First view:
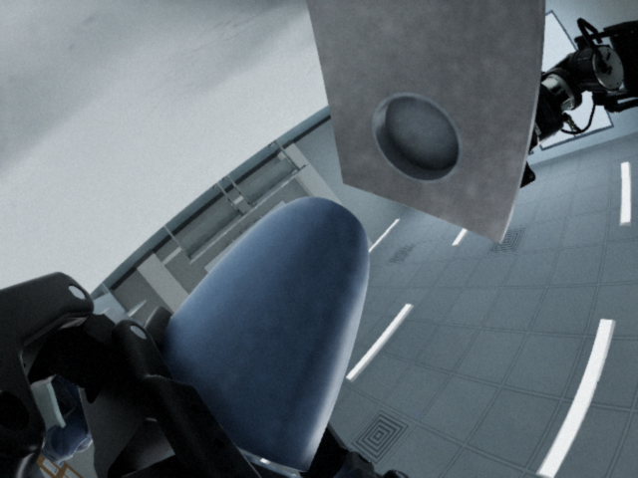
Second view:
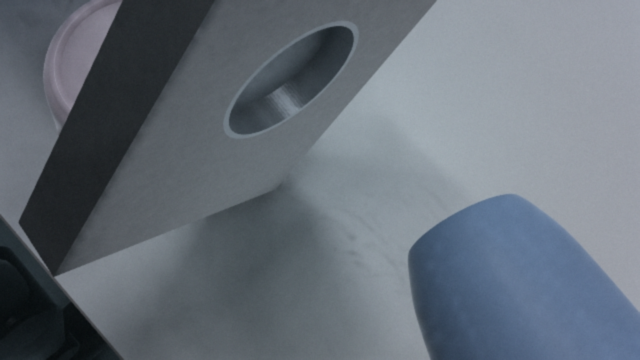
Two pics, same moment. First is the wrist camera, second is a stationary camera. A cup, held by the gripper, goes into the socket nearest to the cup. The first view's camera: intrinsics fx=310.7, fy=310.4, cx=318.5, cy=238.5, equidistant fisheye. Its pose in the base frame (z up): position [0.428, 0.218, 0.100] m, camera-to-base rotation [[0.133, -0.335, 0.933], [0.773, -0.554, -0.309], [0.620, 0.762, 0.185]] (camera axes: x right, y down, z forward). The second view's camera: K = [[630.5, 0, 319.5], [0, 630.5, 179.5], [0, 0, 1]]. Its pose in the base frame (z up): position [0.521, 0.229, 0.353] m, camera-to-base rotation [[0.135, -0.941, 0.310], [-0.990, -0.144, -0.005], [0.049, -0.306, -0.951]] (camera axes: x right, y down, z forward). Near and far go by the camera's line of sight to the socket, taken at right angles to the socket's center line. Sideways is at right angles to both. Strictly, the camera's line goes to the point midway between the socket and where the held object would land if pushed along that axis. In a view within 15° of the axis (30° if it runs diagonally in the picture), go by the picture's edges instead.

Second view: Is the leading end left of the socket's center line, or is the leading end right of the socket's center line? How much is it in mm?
Right, 15.0 mm
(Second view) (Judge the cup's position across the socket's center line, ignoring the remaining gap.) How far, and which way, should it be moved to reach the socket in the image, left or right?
15.0 mm left
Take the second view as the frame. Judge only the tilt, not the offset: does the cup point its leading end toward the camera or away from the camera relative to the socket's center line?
Away
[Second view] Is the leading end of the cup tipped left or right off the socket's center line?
Right
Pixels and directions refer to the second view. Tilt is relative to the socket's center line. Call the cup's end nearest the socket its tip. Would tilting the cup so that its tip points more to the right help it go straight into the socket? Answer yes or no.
no
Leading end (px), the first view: (325, 230)
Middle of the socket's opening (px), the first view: (414, 140)
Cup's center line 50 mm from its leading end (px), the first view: (282, 308)
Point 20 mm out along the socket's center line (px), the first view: (400, 154)
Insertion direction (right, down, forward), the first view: [0.64, -0.63, 0.44]
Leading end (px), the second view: (464, 228)
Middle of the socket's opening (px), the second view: (292, 83)
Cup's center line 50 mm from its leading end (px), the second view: (537, 355)
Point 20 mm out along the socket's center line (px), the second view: (323, 120)
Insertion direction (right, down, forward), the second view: [-0.61, -0.77, 0.22]
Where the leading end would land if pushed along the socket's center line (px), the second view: (321, 58)
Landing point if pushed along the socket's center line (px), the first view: (404, 153)
